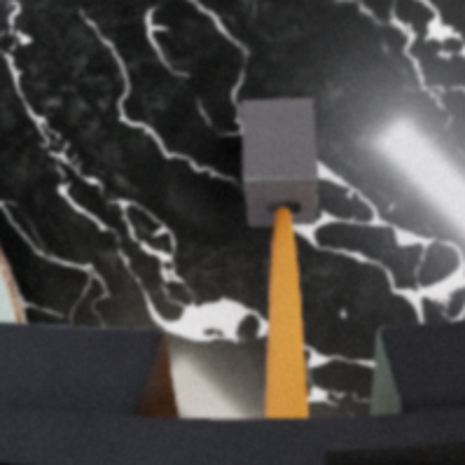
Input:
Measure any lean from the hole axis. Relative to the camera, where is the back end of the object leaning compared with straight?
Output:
Toward the camera
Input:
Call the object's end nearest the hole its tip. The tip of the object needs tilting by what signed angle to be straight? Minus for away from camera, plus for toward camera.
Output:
+24°
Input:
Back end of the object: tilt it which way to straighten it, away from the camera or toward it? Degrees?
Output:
Away from the camera, 24°
